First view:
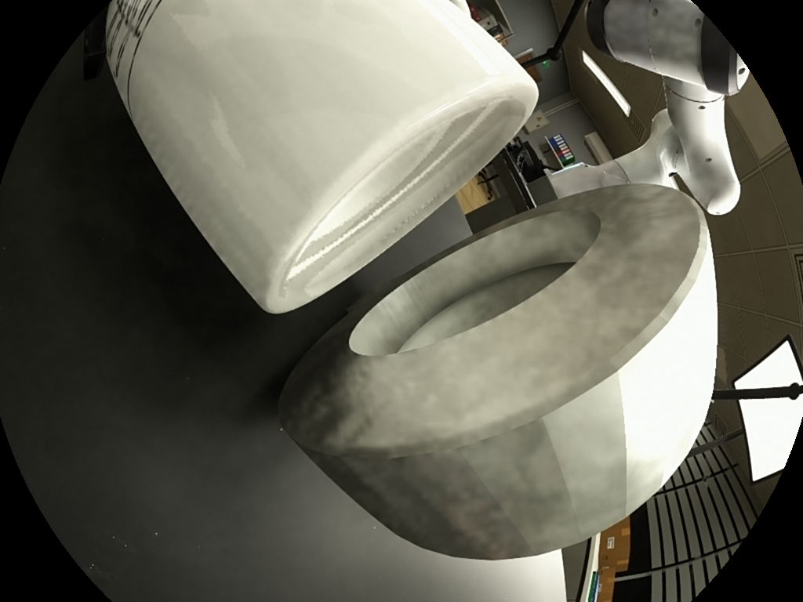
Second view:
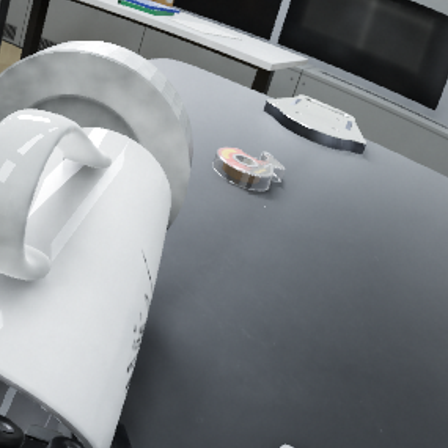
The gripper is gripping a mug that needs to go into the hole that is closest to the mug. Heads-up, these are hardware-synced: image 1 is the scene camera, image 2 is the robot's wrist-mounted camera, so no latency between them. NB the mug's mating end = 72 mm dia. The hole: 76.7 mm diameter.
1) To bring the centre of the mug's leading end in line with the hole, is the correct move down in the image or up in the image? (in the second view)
up

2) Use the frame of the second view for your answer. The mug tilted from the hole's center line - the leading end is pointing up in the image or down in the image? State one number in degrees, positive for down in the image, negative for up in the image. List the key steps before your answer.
Leading end at (100, 190)
50 mm back along its center line: (60, 260)
If it were straight, that would be at (69, 243)
The difference has a component of 19.8 px down in the image
At about 2.15 px/mm, that's 19.8 / 2.15 = 9.2 mm
Its tail end leans asin(9.2 / 50) = 11° that way, so its leading end points up in the image
Answer: -11

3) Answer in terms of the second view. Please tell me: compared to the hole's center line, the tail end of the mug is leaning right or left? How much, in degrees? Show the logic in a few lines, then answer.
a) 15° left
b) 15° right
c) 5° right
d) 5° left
Leading end at (100, 190)
50 mm back along its center line: (60, 260)
If it were straight, that would be at (69, 243)
The difference has a component of 10.7 px left
At about 2.49 px/mm, that's 10.7 / 2.49 = 4.3 mm
Its tail end leans asin(4.3 / 50) = 5° that way, so its leading end points right
Answer: d
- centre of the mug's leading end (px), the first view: (409, 208)
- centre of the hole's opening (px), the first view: (467, 268)
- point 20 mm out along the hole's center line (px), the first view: (432, 205)
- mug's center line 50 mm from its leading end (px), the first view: (284, 76)
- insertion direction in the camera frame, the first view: [0.50, 0.84, 0.21]
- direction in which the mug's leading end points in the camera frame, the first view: [0.63, 0.77, 0.06]
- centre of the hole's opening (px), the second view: (72, 165)
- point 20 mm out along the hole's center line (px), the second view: (60, 180)
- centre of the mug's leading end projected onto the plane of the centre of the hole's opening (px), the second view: (109, 173)
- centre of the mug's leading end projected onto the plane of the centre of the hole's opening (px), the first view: (458, 296)

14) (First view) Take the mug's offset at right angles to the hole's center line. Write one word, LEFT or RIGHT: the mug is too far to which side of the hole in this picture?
LEFT
